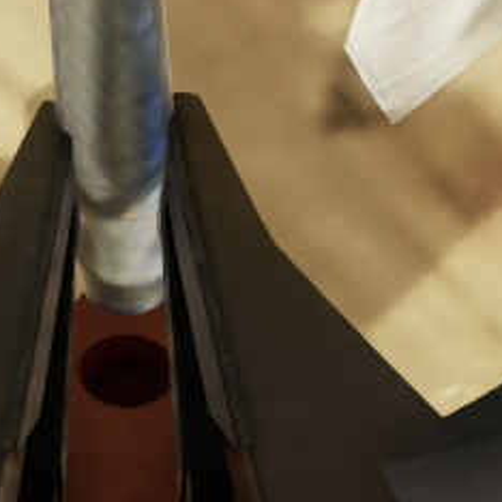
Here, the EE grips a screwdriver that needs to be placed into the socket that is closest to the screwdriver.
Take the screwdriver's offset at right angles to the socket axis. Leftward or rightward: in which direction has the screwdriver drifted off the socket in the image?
Leftward

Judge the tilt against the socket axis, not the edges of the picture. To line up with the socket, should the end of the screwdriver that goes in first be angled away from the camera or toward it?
toward

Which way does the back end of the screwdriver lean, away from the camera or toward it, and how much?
Toward the camera, 12 degrees.

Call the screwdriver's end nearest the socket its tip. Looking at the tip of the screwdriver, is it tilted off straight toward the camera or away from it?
Away

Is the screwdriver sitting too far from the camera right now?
Yes

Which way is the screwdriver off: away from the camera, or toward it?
away

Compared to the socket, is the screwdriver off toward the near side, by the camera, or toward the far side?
Toward the far side, 3.3 mm.

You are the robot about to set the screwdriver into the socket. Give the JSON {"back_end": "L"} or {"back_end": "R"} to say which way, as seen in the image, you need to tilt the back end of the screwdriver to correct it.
{"back_end": "R"}

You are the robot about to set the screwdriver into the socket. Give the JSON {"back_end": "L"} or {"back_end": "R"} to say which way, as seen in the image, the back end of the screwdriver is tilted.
{"back_end": "L"}
